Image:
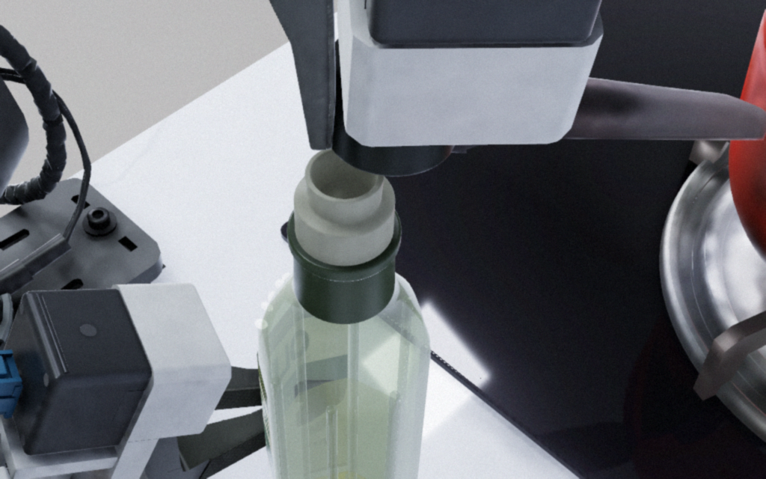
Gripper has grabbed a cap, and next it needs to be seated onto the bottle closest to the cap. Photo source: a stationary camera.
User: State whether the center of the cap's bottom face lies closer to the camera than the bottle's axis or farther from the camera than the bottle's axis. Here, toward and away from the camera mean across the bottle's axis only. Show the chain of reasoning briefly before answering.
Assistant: Leading end at [391, 135], bottle at [344, 172]
Gap along the axis ≈ 7.9 mm
Pushed straight on, it lands at [389, 158]
Its miss has a component of 15.5 px farther from the camera
Scale that way ≈ 3.04 px/mm
Offset = 15.5 / 3.04 = 5.1 mm
Answer: farther
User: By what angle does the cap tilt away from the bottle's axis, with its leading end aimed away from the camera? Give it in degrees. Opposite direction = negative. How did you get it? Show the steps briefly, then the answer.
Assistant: If it were straight, the cap would be seen about 45° from end-on
It's seen about 52° from end-on
Its top leans 52 - 45 = 7° farther from the camera, so its leading end points closer to the camera
Answer: -7
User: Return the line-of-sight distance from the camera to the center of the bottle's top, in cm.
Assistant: 27.5 cm
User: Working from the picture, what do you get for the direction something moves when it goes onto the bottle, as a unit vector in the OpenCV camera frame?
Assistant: [-0.04, 0.64, 0.77]
